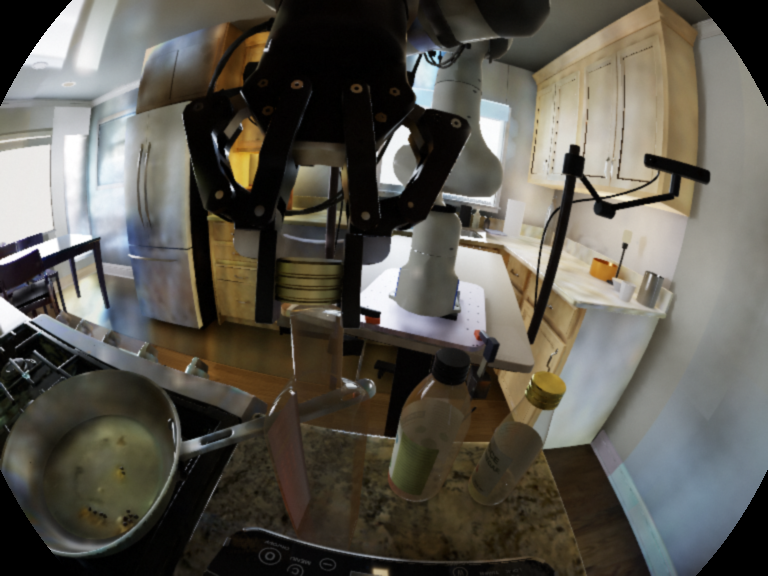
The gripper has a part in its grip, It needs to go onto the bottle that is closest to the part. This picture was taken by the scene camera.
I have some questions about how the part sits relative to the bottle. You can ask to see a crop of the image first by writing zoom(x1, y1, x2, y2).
zoom(240, 230, 380, 370)
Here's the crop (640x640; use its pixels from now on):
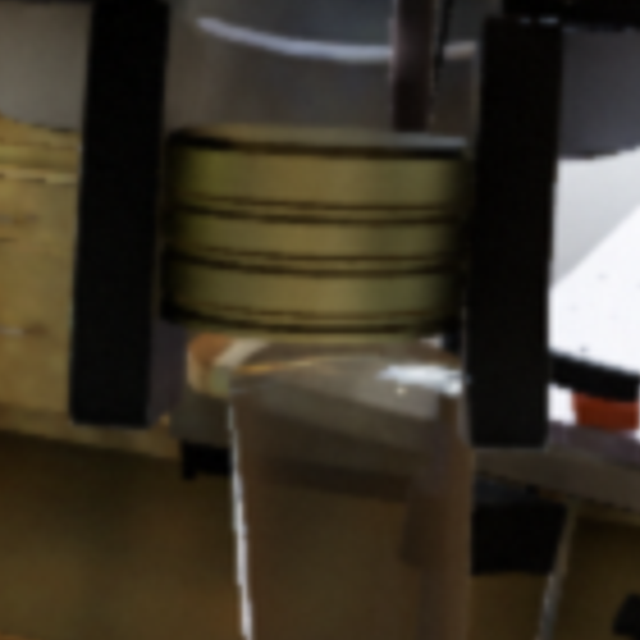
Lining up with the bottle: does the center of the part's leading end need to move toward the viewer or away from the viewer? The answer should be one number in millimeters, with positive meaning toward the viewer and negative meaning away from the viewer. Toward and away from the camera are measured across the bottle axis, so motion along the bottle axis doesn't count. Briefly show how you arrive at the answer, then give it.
Lower end at (315, 311), bottle at (352, 383)
Gap along the axis ≈ 9.1 mm
Pushed straight on, it lands at (315, 397)
Its miss has a component of 14.6 px toward the viewer
Scale that way ≈ 4.76 px/mm
Offset = 14.6 / 4.76 = 3.1 mm
Answer: -3.1
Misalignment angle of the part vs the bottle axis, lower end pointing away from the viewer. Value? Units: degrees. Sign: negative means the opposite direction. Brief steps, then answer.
If it were straight, the part would be seen about 66° from end-on
It's seen about 79° from end-on
Its upper end leans 79 - 66 = 13° away from the viewer, so its lower end points toward the viewer
Answer: -13
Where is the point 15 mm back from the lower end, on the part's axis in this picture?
(321, 152)
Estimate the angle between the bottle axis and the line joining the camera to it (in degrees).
62°
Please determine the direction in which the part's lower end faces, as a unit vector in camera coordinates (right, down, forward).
[-0.07, 0.99, 0.14]
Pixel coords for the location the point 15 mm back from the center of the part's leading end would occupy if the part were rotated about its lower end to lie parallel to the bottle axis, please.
(316, 159)
